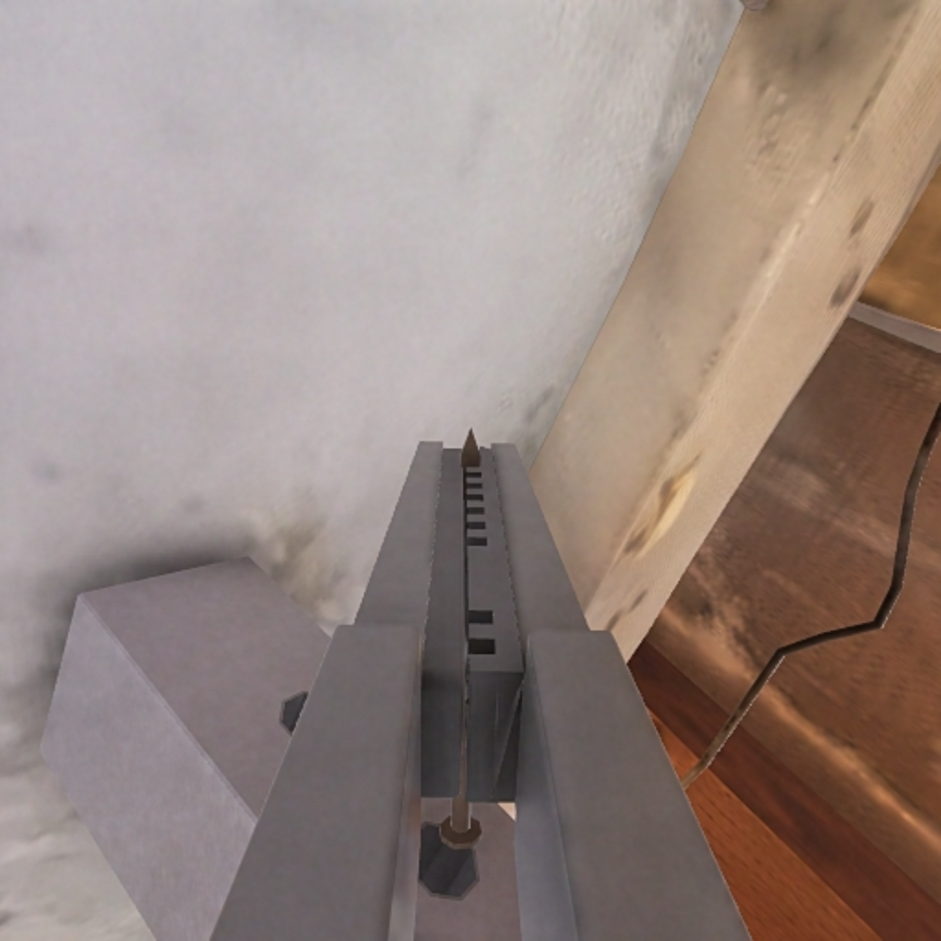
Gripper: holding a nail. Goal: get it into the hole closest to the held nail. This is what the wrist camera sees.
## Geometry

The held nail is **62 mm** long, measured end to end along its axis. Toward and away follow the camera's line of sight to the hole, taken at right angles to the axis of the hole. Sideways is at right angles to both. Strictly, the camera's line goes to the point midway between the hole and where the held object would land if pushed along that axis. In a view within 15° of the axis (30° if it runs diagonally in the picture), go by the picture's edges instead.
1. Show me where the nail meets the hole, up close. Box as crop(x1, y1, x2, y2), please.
crop(280, 601, 620, 941)
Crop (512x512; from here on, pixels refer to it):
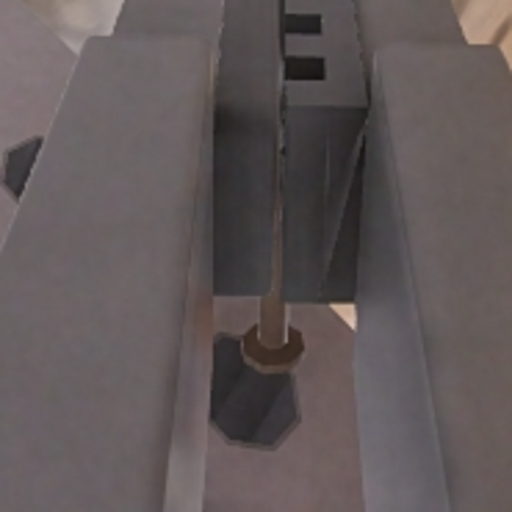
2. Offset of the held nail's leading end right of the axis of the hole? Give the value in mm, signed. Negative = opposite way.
+0.4
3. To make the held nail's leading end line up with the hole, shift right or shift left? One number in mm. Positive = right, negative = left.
-0.4
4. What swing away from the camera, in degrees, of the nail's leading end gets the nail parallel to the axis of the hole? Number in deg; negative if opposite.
+2
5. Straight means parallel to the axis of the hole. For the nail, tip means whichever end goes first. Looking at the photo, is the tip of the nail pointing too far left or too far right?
It's pointing too far right.
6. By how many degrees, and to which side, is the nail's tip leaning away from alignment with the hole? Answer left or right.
25 degrees, right
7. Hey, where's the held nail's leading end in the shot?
[272, 350]
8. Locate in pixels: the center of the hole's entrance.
[245, 388]
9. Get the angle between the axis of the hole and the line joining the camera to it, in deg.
42°
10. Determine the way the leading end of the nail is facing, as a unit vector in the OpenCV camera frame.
[-0.03, 0.99, 0.17]
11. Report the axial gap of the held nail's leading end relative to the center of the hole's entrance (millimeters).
6.1 mm
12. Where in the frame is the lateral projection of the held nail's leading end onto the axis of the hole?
[269, 349]
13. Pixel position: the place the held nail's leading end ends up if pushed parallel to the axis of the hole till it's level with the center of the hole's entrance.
[249, 389]
